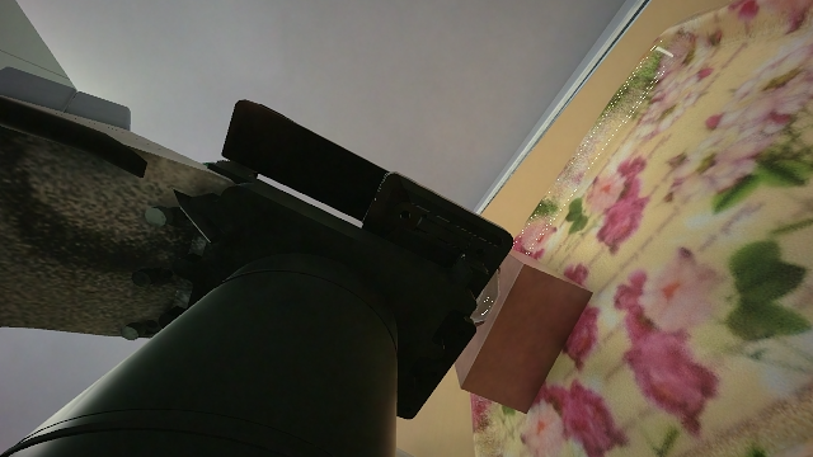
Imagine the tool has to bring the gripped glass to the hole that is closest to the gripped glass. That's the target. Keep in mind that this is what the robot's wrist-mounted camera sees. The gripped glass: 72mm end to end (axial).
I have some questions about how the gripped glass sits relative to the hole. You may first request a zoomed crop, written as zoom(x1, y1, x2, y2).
zoom(400, 220, 560, 380)
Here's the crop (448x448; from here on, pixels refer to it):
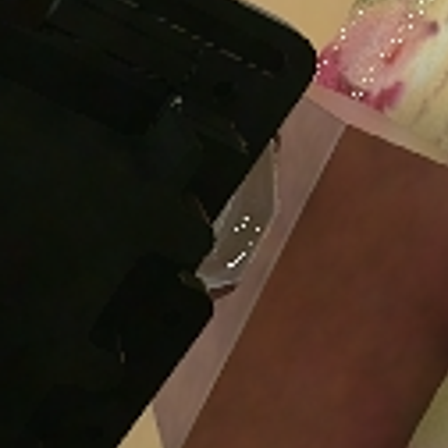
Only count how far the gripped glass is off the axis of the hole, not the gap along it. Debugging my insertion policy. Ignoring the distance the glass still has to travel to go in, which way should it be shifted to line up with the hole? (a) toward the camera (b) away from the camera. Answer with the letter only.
b
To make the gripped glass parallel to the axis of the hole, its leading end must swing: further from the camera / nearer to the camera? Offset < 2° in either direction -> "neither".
Nearer
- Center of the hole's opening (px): (224, 207)
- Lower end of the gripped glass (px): (214, 201)
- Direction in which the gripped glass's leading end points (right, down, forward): [0.87, 0.38, 0.33]
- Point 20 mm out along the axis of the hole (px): (156, 180)
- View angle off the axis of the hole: 68°
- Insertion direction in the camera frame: [0.92, 0.38, 0.05]
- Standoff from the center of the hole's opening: 6.4 mm
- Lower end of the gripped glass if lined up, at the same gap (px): (202, 199)
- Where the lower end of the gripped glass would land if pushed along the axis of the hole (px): (236, 210)
